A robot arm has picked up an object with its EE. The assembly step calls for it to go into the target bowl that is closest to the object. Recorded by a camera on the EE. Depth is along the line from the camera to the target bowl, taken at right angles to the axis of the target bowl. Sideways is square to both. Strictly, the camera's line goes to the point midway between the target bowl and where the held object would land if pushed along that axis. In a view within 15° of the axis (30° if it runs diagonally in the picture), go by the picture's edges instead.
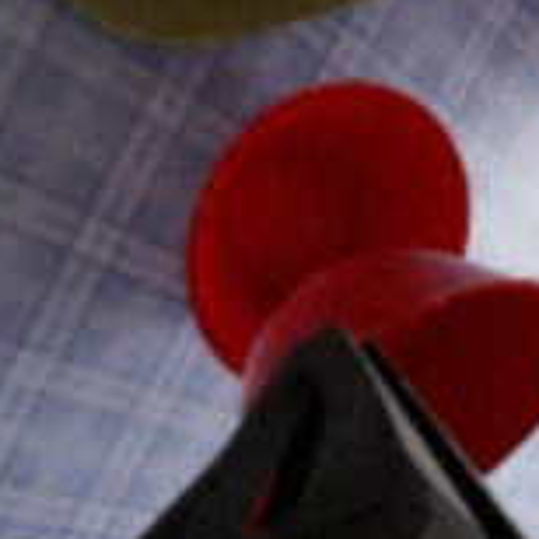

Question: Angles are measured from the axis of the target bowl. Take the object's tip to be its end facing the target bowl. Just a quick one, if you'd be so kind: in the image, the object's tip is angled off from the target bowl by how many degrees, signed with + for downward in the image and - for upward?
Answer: -16°
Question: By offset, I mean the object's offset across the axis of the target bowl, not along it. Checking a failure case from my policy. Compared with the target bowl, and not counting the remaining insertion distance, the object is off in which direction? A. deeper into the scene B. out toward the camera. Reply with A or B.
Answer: B
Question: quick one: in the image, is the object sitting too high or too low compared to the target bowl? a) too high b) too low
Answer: b
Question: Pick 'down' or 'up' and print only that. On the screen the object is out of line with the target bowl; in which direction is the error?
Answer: down
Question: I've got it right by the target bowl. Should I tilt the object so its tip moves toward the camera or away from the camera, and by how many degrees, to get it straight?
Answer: Tip away from the camera, 13°
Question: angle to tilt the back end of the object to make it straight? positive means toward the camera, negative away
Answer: +13°
